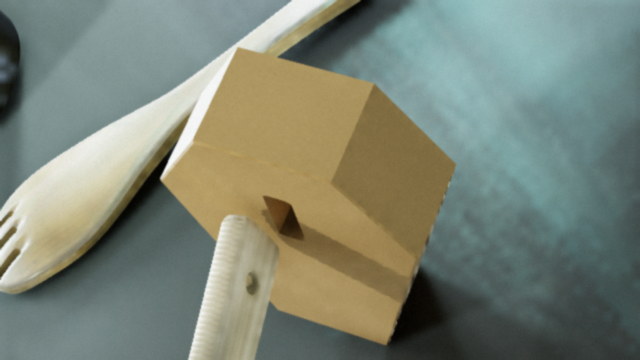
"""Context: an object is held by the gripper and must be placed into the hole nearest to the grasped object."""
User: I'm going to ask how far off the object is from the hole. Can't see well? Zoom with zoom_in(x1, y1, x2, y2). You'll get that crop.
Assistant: zoom_in(110, 130, 340, 360)
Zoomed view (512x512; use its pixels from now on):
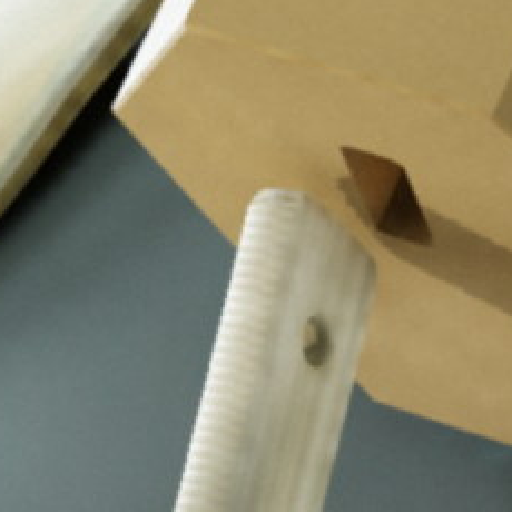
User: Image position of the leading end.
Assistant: (321, 217)
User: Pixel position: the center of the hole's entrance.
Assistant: (389, 198)
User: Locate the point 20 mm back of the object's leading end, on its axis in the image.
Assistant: (281, 366)
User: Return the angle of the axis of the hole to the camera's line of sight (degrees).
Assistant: 70°
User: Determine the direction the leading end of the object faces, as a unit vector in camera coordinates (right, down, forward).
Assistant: [0.23, -0.90, 0.38]
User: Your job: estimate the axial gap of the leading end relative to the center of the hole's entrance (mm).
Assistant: 3.7 mm
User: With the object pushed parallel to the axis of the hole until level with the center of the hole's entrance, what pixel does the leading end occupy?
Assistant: (333, 192)
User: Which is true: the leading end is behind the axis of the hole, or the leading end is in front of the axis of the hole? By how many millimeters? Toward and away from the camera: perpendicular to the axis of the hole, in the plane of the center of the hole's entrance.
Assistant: behind, 6.4 mm
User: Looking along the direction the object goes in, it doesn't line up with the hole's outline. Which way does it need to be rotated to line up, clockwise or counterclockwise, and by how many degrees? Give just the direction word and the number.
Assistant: clockwise 13
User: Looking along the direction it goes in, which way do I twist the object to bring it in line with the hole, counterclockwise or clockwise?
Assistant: Twist it 13° clockwise.
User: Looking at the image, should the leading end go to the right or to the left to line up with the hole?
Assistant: right
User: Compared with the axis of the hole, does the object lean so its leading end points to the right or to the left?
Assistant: left
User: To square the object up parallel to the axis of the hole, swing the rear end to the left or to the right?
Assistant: left
